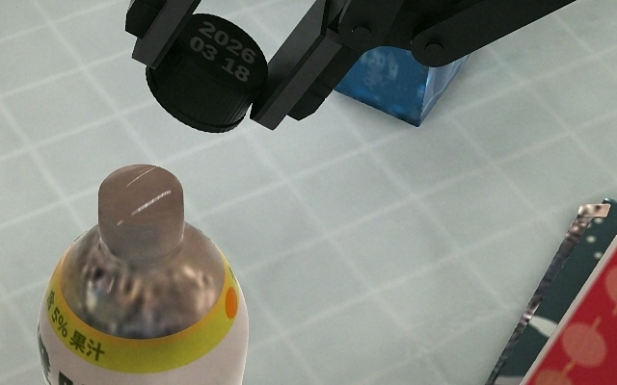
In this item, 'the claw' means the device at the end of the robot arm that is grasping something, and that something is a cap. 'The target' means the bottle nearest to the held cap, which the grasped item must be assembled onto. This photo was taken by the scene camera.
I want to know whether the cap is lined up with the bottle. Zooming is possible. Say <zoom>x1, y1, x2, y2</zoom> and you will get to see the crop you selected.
<zoom>50, 0, 390, 340</zoom>
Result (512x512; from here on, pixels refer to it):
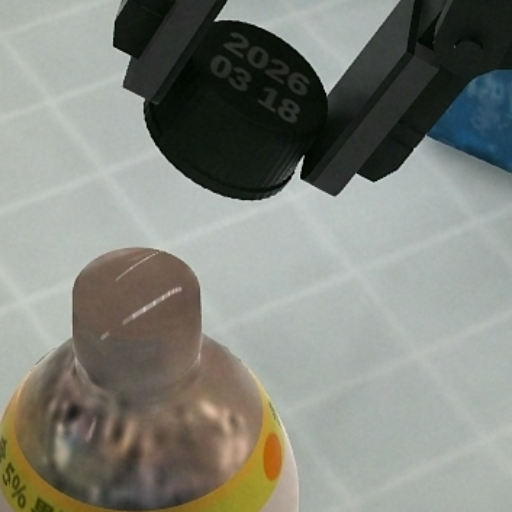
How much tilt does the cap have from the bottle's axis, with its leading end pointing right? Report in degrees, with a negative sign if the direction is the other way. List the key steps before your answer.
Leading end at x=217, y=136
10 mm back along its center line: x=243, y=100
If it were straight, that would be at x=217, y=95
The difference has a component of 25.7 px right
At about 5.58 px/mm, that's 25.7 / 5.58 = 4.6 mm
Its back end leans asin(4.6 / 10) = 27° that way, so its leading end points left
Final answer: -27
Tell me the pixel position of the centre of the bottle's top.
x=136, y=293
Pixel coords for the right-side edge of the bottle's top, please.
x=201, y=292
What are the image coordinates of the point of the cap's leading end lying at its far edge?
x=216, y=80
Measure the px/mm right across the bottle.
5.2
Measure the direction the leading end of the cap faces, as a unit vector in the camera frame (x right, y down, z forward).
[-0.51, 0.61, 0.61]
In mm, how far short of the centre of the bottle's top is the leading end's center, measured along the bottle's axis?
41.4 mm
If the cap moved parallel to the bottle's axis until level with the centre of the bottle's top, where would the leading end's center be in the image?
x=217, y=292
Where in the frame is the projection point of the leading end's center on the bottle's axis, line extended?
x=131, y=137
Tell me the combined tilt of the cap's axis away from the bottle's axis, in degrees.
27°
